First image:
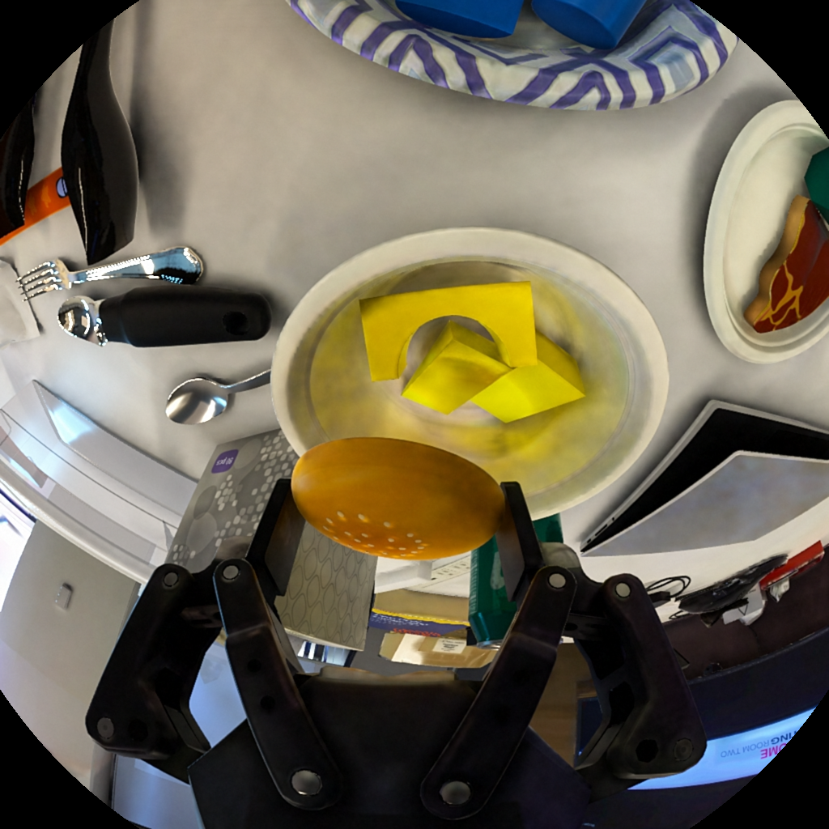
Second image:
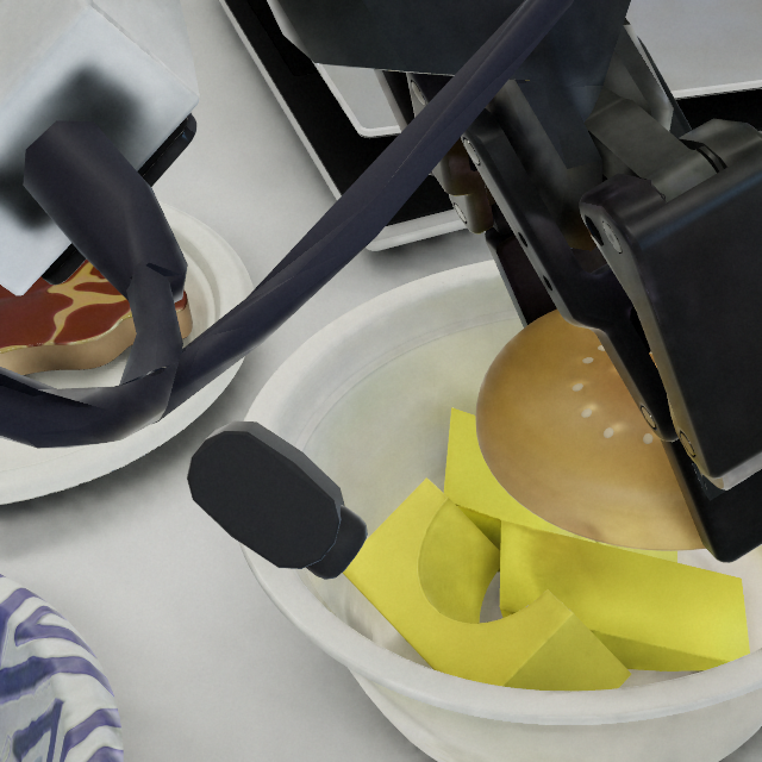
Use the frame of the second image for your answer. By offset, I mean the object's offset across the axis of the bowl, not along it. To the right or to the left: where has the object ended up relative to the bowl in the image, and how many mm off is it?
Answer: To the right, 18 mm
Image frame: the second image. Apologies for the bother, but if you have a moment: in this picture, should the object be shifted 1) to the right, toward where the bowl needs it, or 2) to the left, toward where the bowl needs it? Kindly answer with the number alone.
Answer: 2
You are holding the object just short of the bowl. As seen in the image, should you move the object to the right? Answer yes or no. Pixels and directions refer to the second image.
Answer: No
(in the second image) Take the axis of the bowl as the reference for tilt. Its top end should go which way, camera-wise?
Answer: Toward the camera.
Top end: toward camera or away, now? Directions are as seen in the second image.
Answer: away
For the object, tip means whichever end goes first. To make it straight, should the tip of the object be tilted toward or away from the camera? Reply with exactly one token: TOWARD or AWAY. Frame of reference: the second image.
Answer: AWAY
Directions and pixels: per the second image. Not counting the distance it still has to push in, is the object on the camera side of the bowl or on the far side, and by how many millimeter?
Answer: On the camera side, 19 mm.
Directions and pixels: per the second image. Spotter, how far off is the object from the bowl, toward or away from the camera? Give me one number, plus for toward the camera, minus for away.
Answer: +19 mm
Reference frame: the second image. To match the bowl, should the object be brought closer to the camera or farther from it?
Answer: Farther
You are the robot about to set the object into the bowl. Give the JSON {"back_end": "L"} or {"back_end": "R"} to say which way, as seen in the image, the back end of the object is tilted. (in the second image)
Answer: {"back_end": "R"}
